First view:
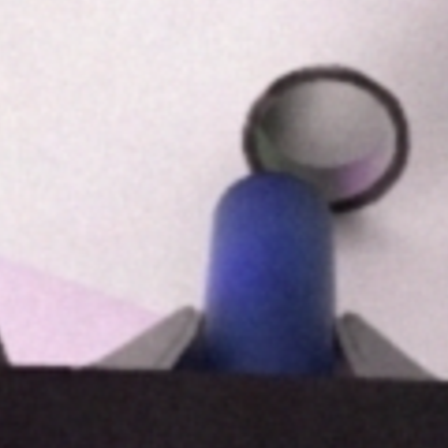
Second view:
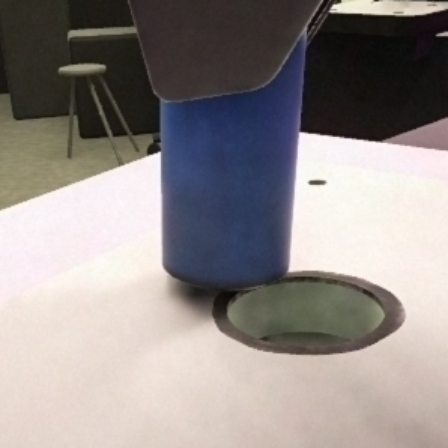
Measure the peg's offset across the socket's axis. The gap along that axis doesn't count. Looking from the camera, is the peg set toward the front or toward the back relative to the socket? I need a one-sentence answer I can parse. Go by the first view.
It is set toward the back.

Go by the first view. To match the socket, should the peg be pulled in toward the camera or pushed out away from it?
Pulled in

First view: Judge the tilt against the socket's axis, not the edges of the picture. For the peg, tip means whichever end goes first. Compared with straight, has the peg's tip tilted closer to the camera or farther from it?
Farther from the camera.

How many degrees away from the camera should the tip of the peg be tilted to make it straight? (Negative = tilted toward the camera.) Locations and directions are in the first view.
-4°

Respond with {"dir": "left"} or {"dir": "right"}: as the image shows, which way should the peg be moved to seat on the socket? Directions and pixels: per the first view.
{"dir": "right"}

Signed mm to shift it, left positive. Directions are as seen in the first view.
-7.2 mm
